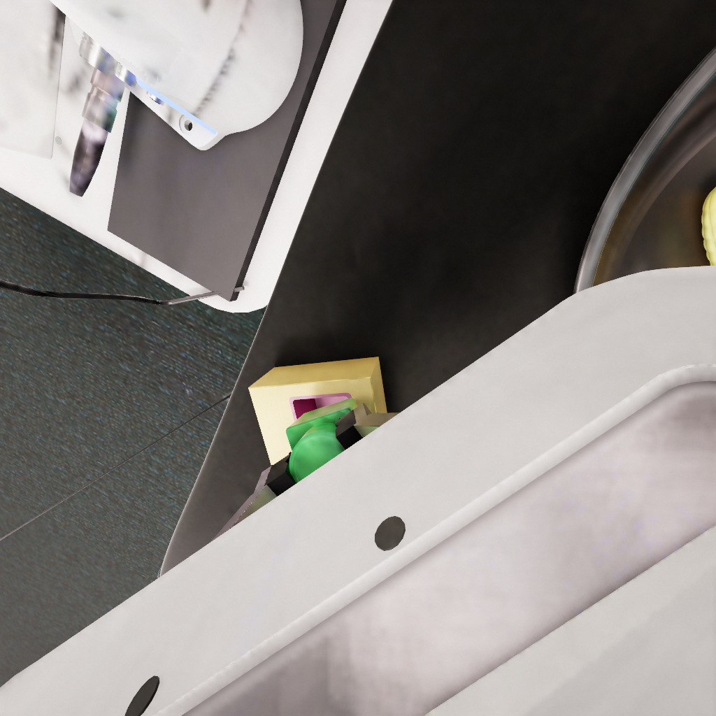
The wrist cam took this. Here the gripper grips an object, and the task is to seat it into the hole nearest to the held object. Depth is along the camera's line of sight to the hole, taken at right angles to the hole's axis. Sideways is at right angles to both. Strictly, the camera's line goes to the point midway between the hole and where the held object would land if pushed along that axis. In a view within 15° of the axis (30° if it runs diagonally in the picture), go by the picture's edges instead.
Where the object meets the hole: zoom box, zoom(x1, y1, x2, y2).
zoom(210, 330, 460, 580)
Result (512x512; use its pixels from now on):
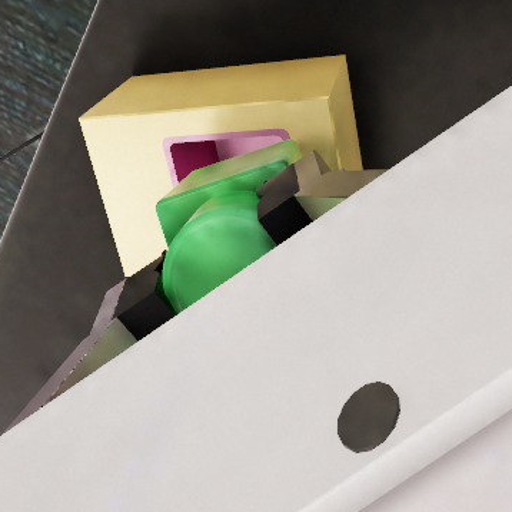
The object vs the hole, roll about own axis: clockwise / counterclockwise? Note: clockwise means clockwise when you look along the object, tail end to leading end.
counterclockwise
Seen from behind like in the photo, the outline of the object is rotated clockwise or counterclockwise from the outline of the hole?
counterclockwise
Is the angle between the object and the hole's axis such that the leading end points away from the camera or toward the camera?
away
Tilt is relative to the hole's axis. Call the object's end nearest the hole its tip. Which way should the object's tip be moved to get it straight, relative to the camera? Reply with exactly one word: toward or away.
toward
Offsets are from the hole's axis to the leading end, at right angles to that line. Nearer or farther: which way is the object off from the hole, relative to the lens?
Nearer
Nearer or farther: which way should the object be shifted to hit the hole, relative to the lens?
Farther
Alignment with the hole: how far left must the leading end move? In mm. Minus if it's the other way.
7.9
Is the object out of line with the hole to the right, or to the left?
right
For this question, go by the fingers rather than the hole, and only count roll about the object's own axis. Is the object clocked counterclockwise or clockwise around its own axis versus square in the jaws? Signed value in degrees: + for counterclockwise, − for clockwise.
-16
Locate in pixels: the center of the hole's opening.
(236, 193)
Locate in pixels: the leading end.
(259, 208)
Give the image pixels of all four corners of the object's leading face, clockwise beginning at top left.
(188, 171), (295, 136), (331, 245), (224, 280)
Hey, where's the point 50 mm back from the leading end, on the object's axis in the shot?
(231, 271)
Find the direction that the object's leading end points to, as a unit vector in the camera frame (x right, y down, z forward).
[0.04, 0.01, 1.00]
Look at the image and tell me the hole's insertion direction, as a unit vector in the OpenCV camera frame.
[0.18, -0.32, 0.93]
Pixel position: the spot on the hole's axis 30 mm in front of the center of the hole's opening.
(201, 257)
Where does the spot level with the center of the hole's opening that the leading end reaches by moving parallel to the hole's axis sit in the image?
(267, 191)
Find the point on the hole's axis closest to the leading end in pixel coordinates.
(226, 210)
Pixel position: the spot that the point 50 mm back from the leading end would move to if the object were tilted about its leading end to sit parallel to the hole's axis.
(196, 346)
